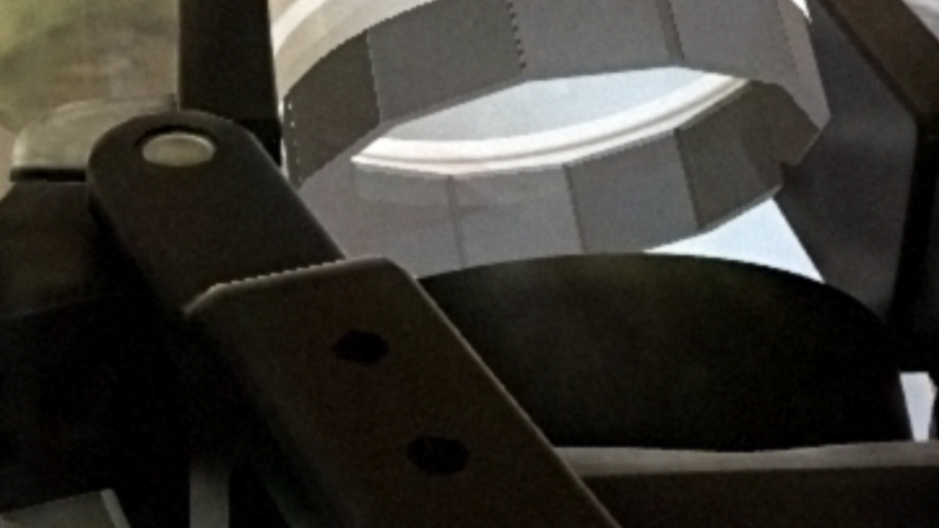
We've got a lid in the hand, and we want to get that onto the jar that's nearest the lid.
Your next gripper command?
Tilt the lid's back end 5 degrees right and 5 degrees farther from the camera, pivoting on its leading end. Move the lid 3.8 mm right. Then guide it straight on.

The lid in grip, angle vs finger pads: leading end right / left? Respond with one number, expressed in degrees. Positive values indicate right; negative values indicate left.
0
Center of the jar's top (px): (560, 185)
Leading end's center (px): (557, 390)
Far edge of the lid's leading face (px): (581, 493)
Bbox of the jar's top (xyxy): [298, 62, 829, 283]
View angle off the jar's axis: 69 degrees
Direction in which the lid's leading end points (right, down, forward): [-0.03, -0.82, 0.57]

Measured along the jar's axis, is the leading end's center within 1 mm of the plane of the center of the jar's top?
No
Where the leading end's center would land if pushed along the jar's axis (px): (514, 193)
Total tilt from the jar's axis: 7 degrees
